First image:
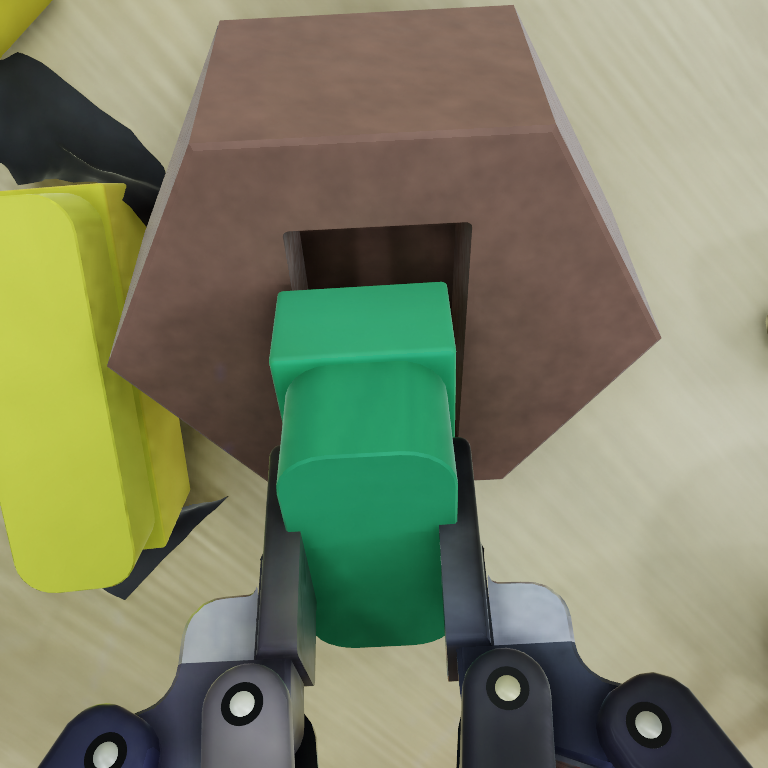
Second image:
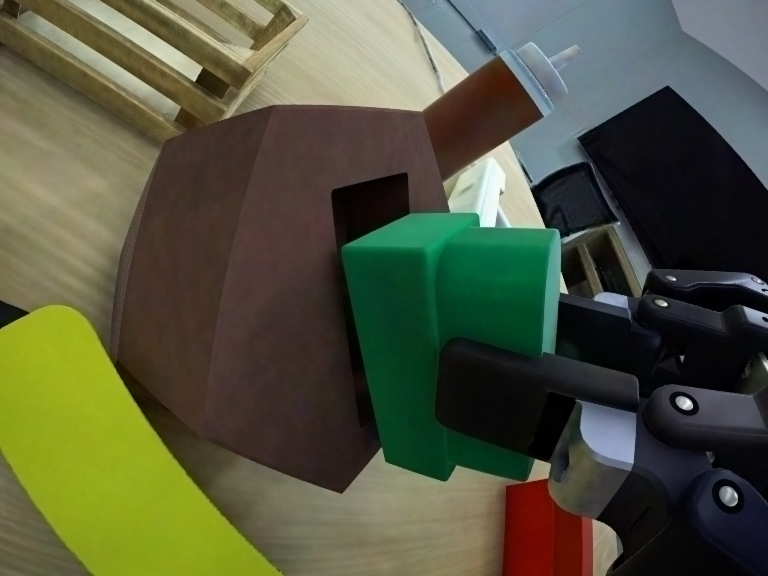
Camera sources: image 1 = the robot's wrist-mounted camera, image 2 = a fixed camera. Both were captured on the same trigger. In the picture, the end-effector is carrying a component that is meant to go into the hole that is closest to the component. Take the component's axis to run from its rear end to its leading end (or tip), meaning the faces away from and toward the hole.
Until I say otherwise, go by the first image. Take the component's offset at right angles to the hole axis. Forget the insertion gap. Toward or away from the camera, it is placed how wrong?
Too far away from the camera
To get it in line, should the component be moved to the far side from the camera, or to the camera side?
To the camera side, 9.8 mm.
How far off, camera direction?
9.8 mm too far from the camera.
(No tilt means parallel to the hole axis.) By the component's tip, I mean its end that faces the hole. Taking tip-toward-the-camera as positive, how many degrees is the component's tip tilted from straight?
-5 degrees
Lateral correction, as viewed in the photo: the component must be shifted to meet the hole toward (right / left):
Right
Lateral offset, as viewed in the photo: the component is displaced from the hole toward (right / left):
Left
